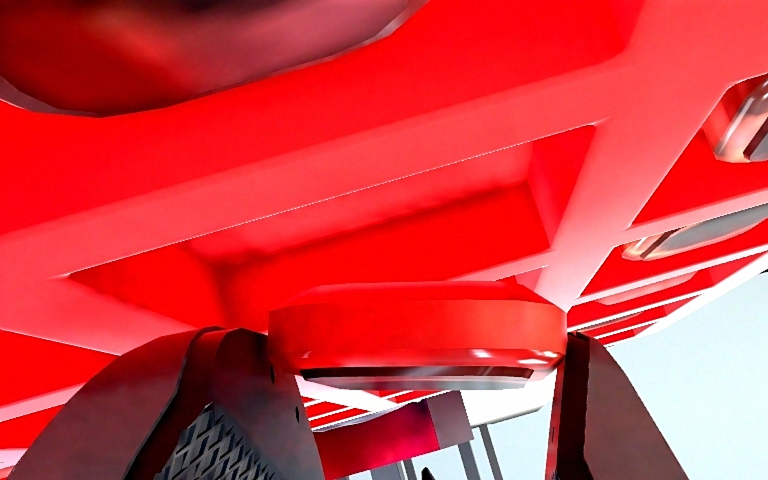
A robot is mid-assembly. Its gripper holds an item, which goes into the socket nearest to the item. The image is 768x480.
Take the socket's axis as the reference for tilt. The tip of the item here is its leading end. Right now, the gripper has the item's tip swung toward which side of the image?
Right
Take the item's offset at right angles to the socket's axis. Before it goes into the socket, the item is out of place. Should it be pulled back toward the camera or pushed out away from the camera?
Pulled back
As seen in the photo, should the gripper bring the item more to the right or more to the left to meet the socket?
It should bring it more to the left.
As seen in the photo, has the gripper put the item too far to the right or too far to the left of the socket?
It has put it too far to the right.
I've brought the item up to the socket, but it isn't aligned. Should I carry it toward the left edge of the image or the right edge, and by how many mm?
The left edge, 4.9 mm
